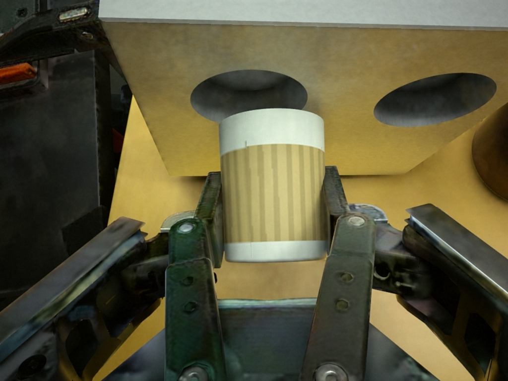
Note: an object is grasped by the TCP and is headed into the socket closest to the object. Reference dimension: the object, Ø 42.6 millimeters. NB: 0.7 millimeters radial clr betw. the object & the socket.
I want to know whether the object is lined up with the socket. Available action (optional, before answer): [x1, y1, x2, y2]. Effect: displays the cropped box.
[120, 0, 410, 290]
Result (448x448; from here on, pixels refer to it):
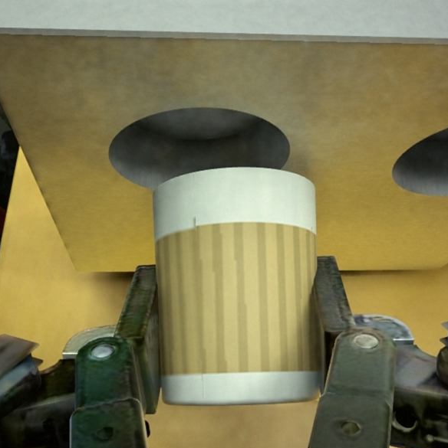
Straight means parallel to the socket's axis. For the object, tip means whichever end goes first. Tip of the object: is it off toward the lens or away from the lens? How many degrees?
Toward the lens, 7°
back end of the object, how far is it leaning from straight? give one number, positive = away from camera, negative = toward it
+7°
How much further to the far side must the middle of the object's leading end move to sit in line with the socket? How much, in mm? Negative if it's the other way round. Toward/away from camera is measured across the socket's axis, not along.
-13.6
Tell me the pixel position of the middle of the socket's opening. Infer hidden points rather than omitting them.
(199, 157)
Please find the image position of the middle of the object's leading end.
(233, 195)
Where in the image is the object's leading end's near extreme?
(234, 167)
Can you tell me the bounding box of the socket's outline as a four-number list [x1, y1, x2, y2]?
[108, 107, 290, 195]
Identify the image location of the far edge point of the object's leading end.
(232, 217)
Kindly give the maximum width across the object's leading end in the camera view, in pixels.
162
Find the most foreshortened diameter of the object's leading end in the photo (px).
50
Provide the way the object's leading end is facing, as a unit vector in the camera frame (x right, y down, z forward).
[-0.03, -0.99, 0.14]
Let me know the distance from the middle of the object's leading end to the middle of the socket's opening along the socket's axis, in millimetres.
4.3
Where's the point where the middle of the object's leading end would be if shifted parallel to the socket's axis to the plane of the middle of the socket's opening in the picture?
(232, 180)
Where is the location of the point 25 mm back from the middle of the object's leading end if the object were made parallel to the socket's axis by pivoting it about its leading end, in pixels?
(237, 286)
